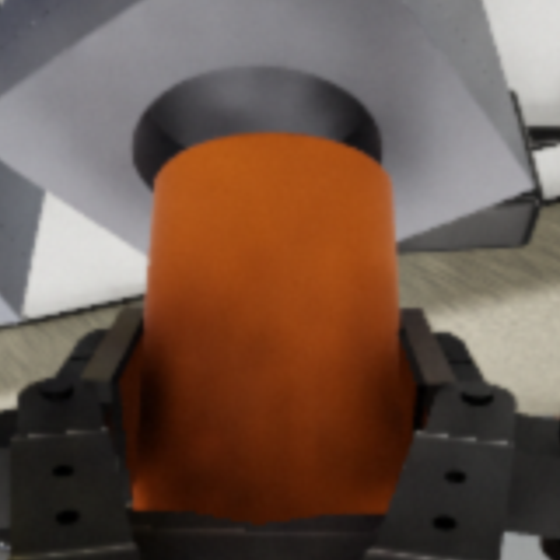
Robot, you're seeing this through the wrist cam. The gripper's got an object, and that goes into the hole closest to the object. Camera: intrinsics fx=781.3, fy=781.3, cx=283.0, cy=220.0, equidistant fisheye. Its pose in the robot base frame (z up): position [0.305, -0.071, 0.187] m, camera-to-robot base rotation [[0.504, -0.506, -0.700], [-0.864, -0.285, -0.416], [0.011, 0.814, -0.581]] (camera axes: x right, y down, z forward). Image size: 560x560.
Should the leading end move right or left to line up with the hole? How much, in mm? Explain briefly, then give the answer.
Leading end at [273, 192], hole at [256, 158]
Gap along the axis ≈ 9.1 mm
Pushed straight in, it lands at [273, 158]
Its miss has a component of 16.5 px right
Scale that way ≈ 4.76 px/mm
Offset = 16.5 / 4.76 = 3.5 mm
=> 3.5 mm left
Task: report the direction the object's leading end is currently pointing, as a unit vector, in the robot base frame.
[0.17, 0.08, -0.98]
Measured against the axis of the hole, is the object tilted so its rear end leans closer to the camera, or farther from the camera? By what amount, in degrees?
10° farther
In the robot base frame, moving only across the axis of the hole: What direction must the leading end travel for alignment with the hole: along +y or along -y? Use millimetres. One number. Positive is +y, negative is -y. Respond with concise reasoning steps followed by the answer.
Move right ≈ -3.5 mm, along [0.49, -0.87, 0.00]
Move farther from the camera ≈ -0.1 mm, along [-0.87, -0.49, 0.00]
y: -3.5 × -0.87 + -0.1 × -0.49 = 3.1 mm
=> 3.1
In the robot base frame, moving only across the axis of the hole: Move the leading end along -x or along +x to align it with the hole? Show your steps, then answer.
Move right ≈ -3.5 mm, along [0.49, -0.87, 0.00]
Move farther from the camera ≈ -0.1 mm, along [-0.87, -0.49, 0.00]
x: -3.5 × 0.49 + -0.1 × -0.87 = -1.6 mm
=> -x
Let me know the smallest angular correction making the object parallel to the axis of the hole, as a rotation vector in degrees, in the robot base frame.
[-4, 10, 0]
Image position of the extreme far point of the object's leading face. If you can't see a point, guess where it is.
[272, 240]
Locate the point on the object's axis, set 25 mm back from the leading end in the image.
[271, 309]
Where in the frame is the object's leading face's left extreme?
[155, 191]
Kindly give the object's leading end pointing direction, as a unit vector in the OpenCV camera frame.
[0.01, -0.91, 0.42]
